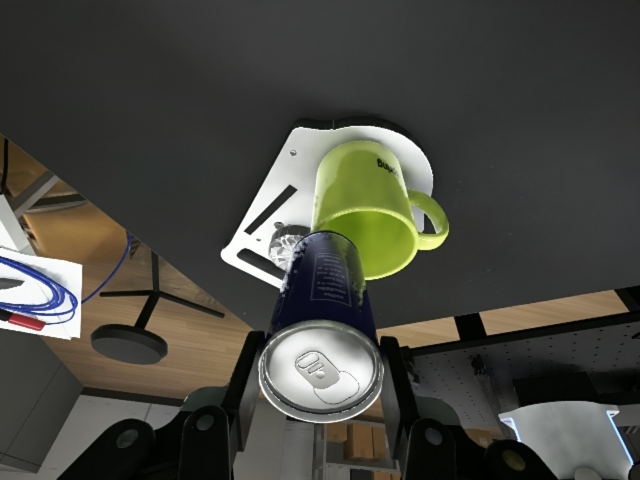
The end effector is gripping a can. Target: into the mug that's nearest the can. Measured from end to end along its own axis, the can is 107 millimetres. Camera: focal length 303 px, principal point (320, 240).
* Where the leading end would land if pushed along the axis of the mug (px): (326, 240)
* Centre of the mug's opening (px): (363, 249)
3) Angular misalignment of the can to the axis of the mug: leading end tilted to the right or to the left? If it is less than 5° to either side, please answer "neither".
neither
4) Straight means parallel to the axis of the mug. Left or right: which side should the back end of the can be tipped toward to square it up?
Left
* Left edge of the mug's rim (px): (313, 249)
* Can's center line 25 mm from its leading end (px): (324, 278)
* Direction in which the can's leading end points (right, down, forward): [0.03, -0.36, 0.93]
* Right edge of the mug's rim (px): (414, 248)
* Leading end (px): (325, 262)
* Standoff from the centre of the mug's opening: 21.0 mm
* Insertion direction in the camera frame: [0.05, -0.73, 0.68]
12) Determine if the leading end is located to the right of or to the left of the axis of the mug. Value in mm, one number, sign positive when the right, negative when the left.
-28.6
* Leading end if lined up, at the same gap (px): (364, 270)
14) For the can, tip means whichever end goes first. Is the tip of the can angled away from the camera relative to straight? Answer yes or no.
yes
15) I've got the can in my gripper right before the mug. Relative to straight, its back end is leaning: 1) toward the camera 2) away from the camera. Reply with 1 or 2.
1
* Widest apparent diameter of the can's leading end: 69 px
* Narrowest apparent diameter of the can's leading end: 62 px
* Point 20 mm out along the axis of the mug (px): (364, 269)
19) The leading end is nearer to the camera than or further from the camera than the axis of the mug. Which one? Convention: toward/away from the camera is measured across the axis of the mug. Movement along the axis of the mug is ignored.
Nearer
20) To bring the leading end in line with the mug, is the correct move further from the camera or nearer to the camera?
Further
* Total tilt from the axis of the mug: 25.8°
